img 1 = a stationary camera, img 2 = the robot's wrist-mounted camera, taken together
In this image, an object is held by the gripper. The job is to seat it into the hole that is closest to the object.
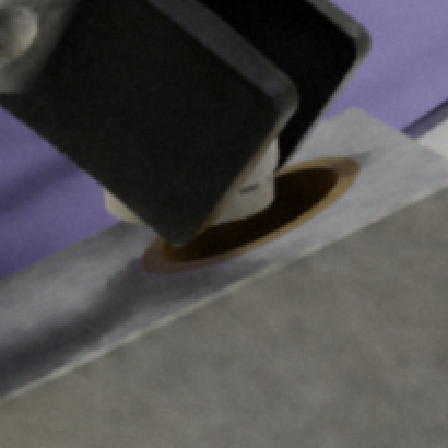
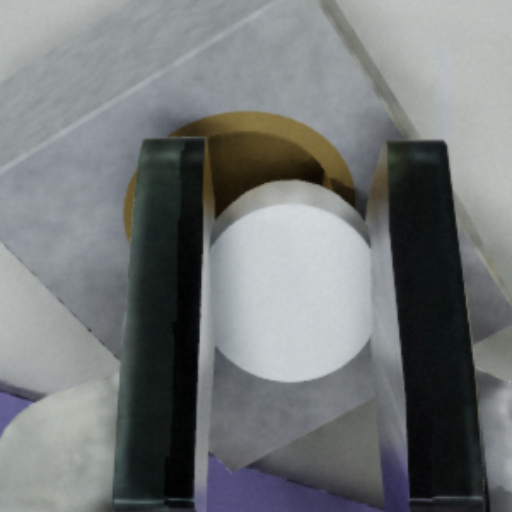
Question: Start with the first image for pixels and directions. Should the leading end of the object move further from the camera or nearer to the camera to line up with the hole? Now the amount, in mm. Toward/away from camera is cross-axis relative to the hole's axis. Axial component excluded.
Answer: 3.2 mm further
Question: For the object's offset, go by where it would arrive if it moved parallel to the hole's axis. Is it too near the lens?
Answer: Yes
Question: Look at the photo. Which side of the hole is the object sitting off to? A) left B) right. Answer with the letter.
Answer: A
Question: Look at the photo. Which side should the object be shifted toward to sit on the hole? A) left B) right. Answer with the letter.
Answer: B
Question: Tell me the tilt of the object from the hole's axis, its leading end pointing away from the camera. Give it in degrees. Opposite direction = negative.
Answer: 4
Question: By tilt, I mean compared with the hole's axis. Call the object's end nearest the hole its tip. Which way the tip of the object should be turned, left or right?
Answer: It should be turned to the right.
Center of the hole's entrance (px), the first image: (248, 213)
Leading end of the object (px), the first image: (189, 201)
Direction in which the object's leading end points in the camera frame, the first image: [0.05, 0.91, 0.42]
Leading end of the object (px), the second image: (289, 258)
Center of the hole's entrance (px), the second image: (241, 213)
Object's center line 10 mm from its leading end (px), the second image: (290, 284)
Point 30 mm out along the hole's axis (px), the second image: (266, 382)
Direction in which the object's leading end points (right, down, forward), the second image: [-0.01, -0.13, 0.99]
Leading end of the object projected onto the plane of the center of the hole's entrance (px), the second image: (284, 233)
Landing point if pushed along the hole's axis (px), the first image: (208, 240)
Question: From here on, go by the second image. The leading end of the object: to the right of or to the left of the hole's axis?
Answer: Right
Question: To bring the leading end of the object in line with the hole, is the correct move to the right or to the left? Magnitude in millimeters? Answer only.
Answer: 5.1 mm left
